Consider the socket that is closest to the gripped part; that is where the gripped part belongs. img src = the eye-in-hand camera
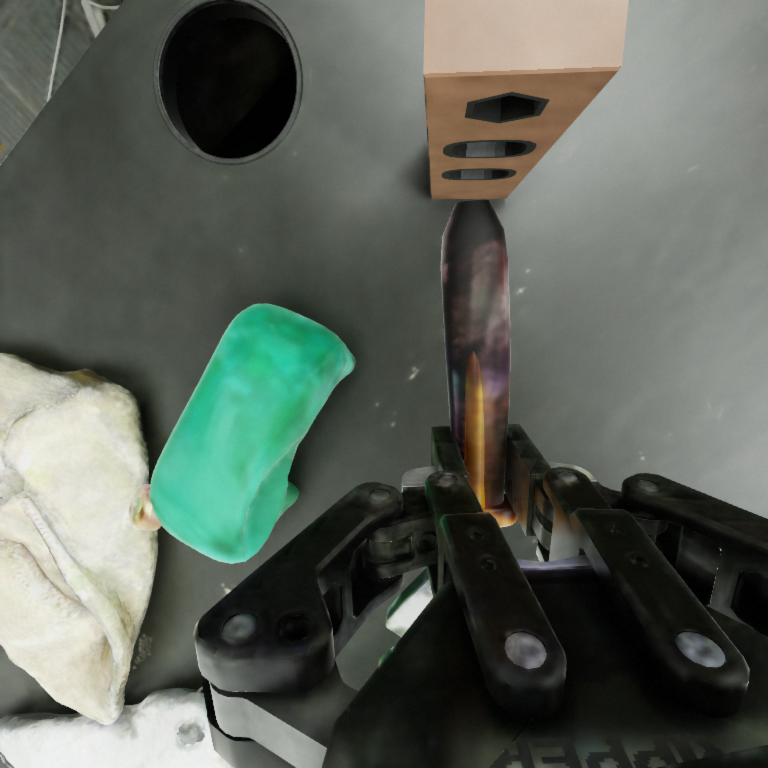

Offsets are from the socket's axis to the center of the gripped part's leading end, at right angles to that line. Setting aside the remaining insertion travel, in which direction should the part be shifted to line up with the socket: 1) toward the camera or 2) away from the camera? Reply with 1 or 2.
2
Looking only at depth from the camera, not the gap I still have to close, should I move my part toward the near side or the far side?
Toward the far side.
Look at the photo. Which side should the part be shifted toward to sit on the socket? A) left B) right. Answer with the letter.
B
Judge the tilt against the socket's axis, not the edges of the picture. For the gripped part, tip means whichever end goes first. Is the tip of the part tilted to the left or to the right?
The tip is tilted to the left.
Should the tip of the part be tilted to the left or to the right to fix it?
The tip should be tilted to the right.
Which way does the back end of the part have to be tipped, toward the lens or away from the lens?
Away from the lens
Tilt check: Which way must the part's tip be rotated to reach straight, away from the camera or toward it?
The tip must be rotated 3.0° toward the camera.
